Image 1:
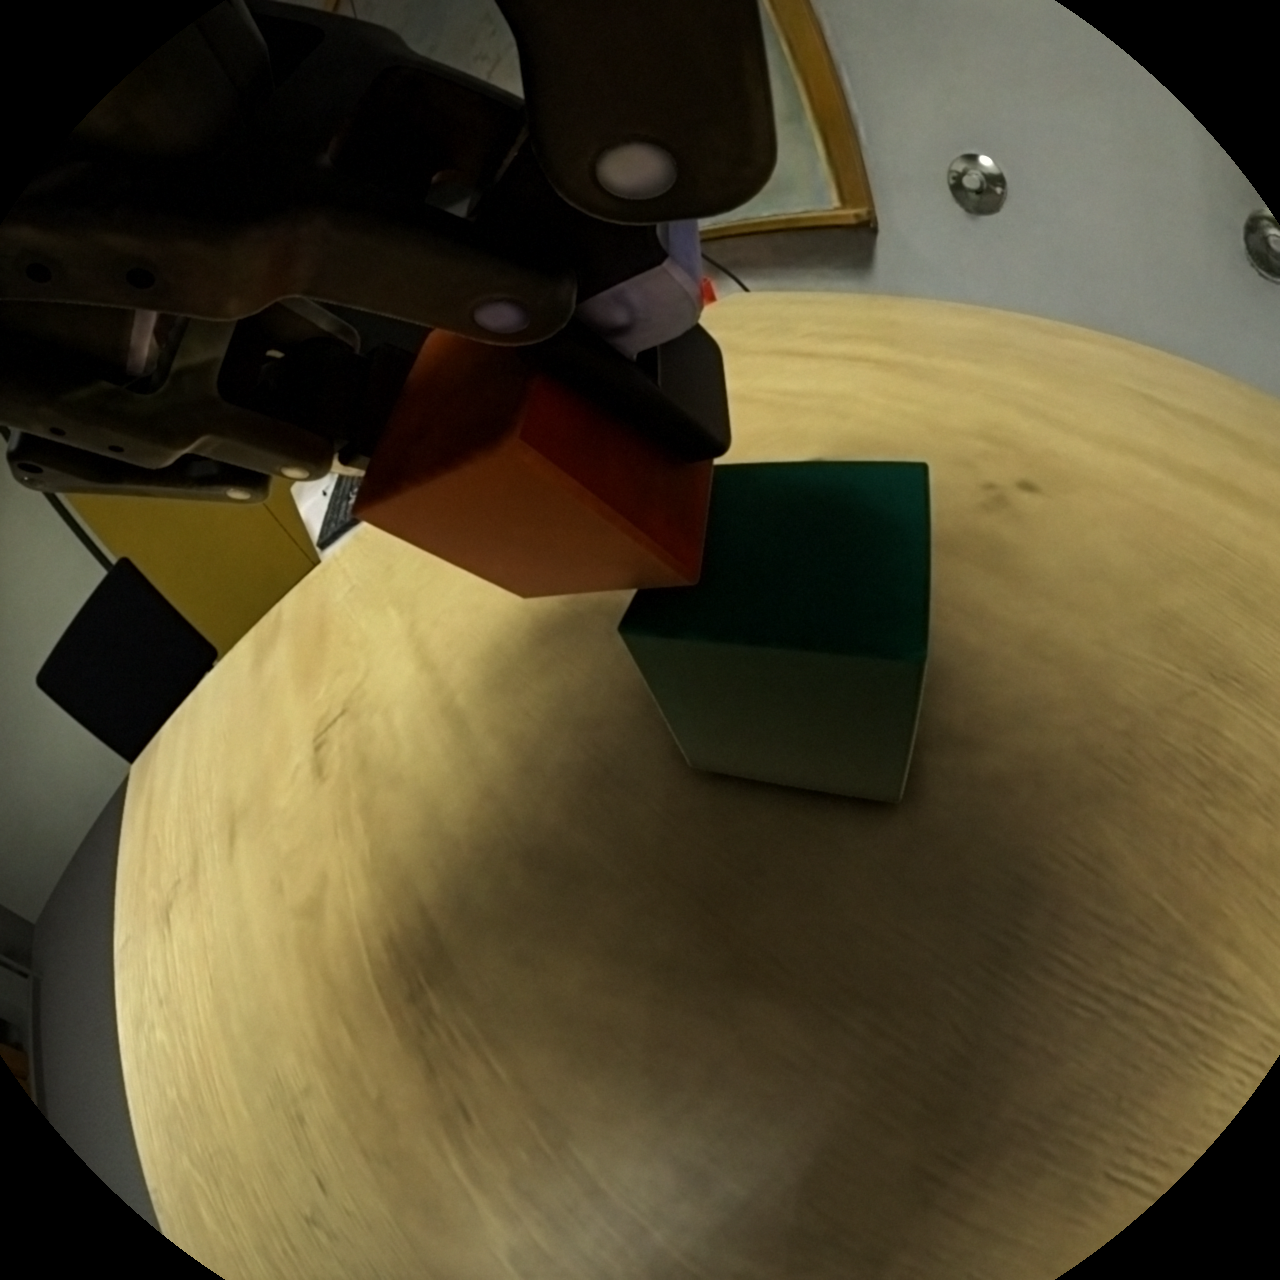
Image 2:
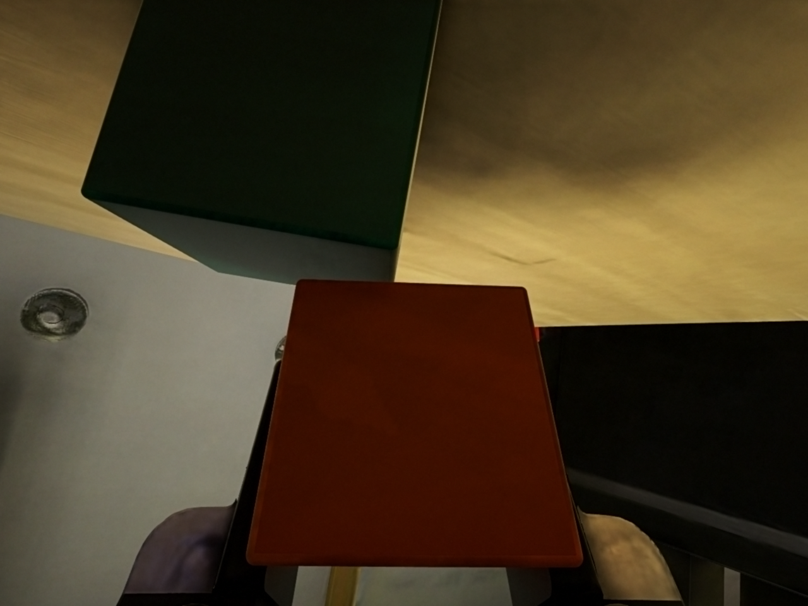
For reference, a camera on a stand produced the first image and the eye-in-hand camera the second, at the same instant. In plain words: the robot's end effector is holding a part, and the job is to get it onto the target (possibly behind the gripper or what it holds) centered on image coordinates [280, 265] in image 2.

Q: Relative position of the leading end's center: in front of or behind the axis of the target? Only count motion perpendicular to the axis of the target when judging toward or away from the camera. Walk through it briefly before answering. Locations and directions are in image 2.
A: Image 2: leading end at [406, 335], target at [280, 265]
Image 1: leading end at [619, 496], target at [790, 532]
Let g be the gap along the axis, d the offset away from image 2's camera, and s the offset to the right in image 2
s ≈ 29.0 mm
In image 2 it looks 8.4 mm out along the axis: 0.98 g + 0.2 d - 0.03 s = 8.4
In image 1 it looks -28.9 mm across the axis (right is positive): 0.43 d - 0.91 s = -28.9
Solving: g = 10.7 mm, d = -5.8 mm
=> In front
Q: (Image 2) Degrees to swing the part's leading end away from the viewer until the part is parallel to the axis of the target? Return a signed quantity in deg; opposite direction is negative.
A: -25
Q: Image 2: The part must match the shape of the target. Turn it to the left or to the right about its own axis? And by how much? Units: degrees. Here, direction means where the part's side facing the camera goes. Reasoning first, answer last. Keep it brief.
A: Across its leading end, its midline runs from [312, 332] to [498, 337]
Matched to the target, that would run from [312, 330] to [497, 339]
So it's rolled about 2° to the left
=> 2 deg right
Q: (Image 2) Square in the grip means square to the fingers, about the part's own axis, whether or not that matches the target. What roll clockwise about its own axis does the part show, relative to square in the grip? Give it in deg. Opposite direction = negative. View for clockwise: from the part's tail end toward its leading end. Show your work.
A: Across its leading end, its midline runs from [312, 332] to [498, 337]
Square in the fingers, that would run from [312, 332] to [498, 337]
So it's rolled about 0°
=> 0
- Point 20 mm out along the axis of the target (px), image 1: [768, 433]
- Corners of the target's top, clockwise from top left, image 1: [702, 462], [928, 458], [929, 659], [611, 629]
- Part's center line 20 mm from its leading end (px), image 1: [546, 438]
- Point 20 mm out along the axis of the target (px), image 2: [260, 355]
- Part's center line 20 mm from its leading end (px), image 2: [406, 432]
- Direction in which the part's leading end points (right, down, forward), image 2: [0.01, -0.84, 0.55]
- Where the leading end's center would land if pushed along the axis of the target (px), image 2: [414, 285]
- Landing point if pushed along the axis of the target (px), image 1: [639, 540]
